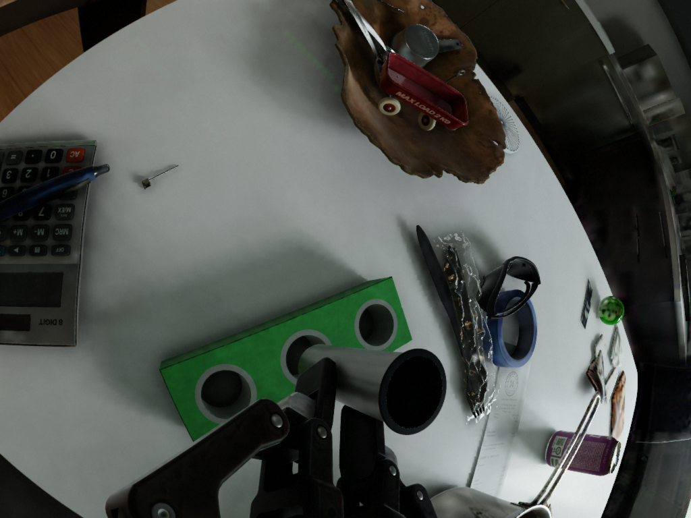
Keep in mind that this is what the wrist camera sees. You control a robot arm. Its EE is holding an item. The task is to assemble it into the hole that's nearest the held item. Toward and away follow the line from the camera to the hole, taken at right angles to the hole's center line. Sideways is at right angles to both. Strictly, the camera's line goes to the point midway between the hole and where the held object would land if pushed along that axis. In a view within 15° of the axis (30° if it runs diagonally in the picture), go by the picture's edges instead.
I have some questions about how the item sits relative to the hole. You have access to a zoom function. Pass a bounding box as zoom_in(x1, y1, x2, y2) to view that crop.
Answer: zoom_in(220, 250, 430, 460)
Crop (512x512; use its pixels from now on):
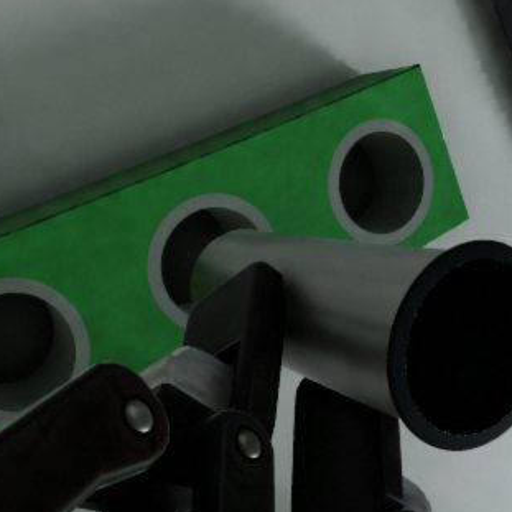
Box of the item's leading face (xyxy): [189, 228, 292, 339]
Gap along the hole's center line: 31 mm
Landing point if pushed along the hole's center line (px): x=192, y=268
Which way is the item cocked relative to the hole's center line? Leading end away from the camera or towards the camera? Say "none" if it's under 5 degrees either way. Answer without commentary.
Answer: none
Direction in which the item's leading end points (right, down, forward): [-0.50, 0.16, 0.85]
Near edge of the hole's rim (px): x=163, y=247
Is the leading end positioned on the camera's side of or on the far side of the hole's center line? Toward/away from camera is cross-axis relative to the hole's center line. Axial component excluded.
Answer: Camera's side
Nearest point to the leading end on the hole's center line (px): x=267, y=279
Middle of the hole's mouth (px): x=215, y=264
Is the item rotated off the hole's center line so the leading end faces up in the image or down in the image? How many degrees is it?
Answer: 0 degrees
